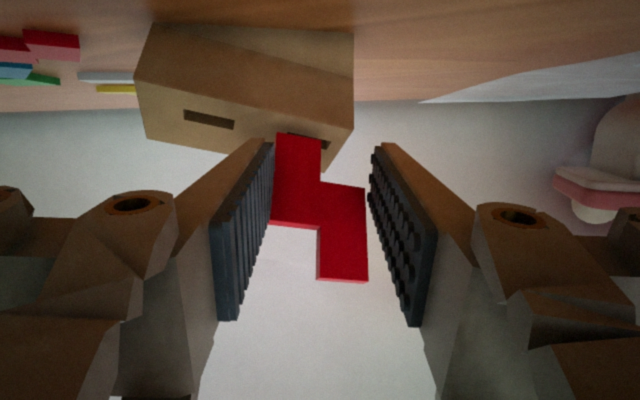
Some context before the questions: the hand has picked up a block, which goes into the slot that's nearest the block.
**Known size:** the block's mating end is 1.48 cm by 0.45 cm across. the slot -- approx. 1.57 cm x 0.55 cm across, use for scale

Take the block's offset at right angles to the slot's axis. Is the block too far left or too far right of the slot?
left
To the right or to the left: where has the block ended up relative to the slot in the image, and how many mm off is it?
To the left, 3.3 mm
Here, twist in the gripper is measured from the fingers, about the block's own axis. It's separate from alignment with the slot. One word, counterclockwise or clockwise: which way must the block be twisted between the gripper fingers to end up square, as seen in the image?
counterclockwise
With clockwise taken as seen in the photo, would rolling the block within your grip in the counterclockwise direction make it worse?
No
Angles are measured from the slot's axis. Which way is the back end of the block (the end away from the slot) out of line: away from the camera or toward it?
Away from the camera
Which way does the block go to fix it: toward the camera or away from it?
Away from the camera, 5.8 mm.
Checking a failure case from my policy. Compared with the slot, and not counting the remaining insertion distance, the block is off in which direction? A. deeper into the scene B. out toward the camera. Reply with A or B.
B
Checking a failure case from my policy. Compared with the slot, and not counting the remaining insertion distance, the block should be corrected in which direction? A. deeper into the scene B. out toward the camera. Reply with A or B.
A
